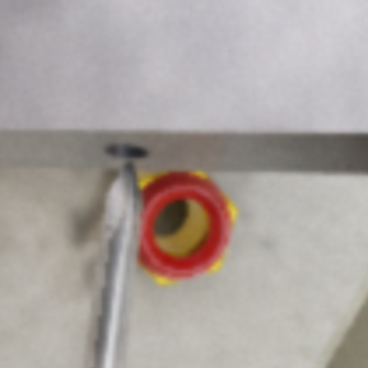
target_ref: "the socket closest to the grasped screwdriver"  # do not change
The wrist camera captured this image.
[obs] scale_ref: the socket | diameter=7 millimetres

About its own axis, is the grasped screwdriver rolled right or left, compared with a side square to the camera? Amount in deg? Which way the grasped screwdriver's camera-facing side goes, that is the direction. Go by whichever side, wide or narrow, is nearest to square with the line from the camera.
Hard to tell from this view: probably between 59° left and 16° left. A closer look or another angle would help.
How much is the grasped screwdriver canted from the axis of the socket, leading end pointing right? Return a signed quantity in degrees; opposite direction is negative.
1
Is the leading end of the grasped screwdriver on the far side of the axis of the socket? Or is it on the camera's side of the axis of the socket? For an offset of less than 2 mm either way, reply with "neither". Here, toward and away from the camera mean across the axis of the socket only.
Camera's side
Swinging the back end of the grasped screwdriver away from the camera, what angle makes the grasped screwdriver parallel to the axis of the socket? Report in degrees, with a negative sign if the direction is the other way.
-1
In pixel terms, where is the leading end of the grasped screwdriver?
[130, 162]
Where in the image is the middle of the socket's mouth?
[126, 151]
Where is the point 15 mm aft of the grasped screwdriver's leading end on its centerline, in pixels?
[116, 264]
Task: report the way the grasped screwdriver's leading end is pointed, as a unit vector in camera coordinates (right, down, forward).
[0.10, -0.90, 0.43]
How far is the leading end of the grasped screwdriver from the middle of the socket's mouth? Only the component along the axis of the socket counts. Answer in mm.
3 mm
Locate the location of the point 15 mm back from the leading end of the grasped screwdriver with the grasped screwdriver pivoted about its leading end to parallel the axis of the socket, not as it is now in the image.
[119, 264]
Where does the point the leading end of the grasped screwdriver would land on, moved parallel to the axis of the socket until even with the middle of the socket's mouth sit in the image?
[131, 144]
